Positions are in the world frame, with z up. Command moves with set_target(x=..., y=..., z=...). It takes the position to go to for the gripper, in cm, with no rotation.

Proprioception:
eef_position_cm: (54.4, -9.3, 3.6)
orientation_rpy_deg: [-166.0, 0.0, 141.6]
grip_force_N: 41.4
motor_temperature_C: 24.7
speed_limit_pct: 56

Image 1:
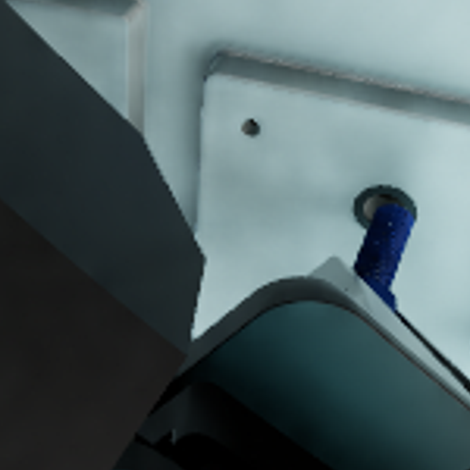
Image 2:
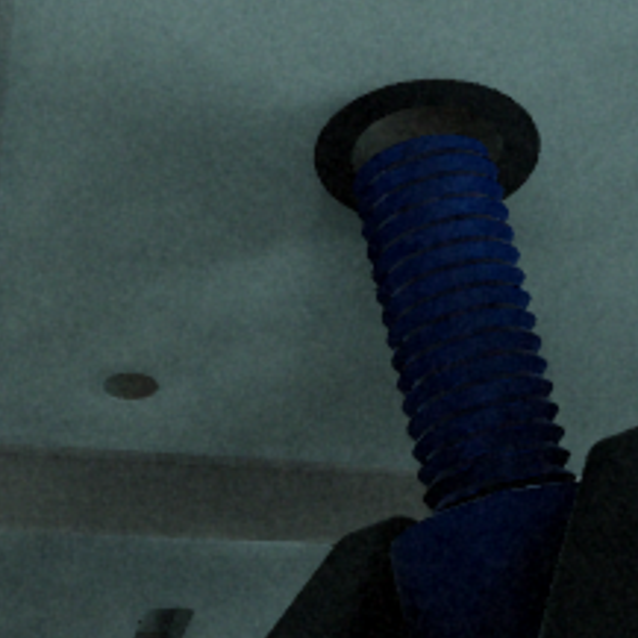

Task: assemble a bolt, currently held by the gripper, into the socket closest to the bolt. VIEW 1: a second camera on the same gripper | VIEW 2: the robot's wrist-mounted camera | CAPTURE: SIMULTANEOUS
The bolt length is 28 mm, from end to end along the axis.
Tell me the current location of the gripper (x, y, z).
(54.4, -9.3, 3.6)
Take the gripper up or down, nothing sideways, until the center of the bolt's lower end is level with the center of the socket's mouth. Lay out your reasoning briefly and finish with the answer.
Now at (54.4, -9.3, 3.6)
Move by (0.0, 0.0, -0.3)
x: 54.4 + 0.0 = 54.4
y: -9.3 + 0.0 = -9.3
z: 3.6 - 0.3 = 3.3
Answer: set_target(x=54.4, y=-9.3, z=3.3)
